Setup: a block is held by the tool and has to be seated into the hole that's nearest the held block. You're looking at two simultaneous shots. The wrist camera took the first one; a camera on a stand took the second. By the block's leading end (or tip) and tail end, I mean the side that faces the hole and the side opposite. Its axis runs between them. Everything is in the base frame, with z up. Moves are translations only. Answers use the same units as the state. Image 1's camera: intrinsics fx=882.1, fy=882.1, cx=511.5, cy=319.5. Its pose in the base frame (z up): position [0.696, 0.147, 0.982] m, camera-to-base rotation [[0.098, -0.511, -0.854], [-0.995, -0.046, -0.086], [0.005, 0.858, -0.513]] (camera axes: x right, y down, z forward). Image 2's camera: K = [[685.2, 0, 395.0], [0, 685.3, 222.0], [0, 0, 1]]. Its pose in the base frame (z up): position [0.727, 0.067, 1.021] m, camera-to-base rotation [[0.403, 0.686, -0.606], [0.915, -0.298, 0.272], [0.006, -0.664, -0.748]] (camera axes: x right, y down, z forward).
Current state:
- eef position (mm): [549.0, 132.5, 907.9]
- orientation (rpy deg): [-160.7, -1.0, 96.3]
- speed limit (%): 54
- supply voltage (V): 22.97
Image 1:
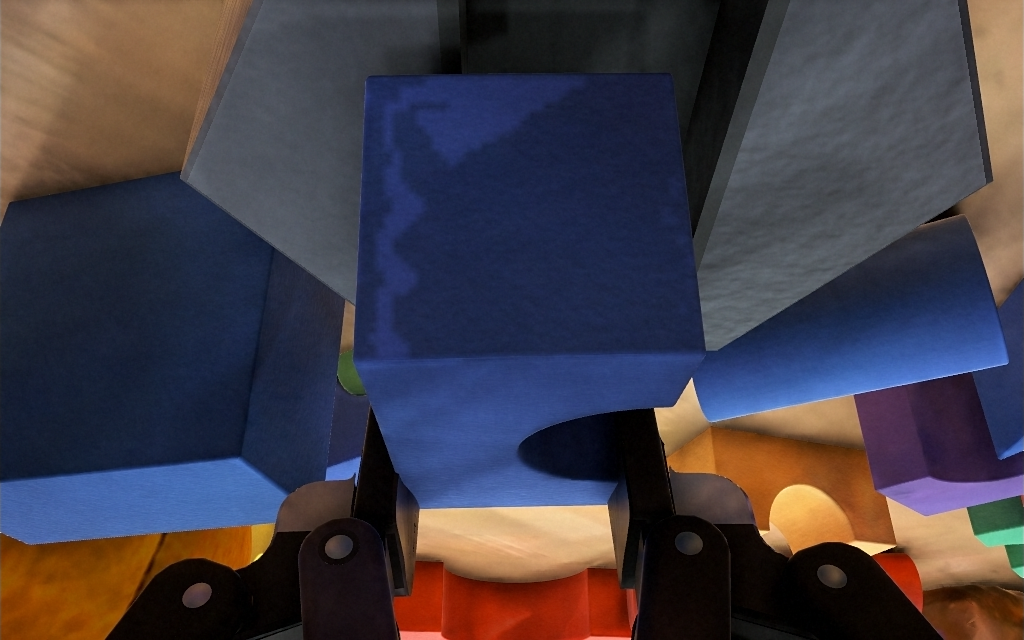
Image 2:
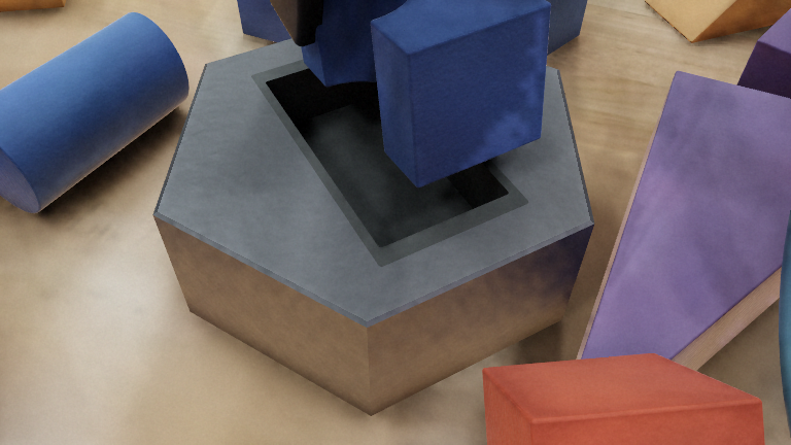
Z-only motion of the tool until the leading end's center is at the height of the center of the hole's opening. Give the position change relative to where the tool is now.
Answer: [0.0, 0.0, -6.2]
